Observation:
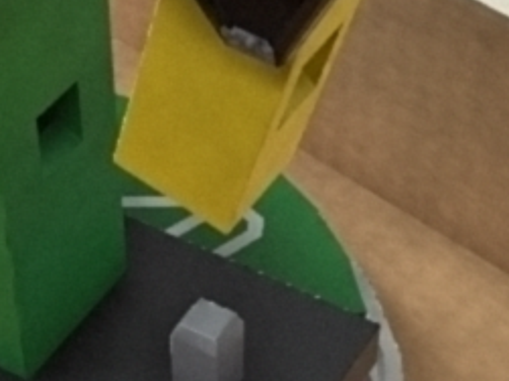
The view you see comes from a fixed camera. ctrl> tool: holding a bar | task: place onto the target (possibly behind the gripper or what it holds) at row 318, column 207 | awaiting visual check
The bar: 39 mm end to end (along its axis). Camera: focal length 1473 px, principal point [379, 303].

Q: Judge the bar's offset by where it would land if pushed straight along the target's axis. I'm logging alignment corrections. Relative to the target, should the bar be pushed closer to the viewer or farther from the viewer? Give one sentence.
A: It should be pushed farther from the viewer.

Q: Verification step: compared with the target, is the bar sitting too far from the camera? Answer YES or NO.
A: NO

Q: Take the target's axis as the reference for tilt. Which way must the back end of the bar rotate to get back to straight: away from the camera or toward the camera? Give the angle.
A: Away from the camera, 8°

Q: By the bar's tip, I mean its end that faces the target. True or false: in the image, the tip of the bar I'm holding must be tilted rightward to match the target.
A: True
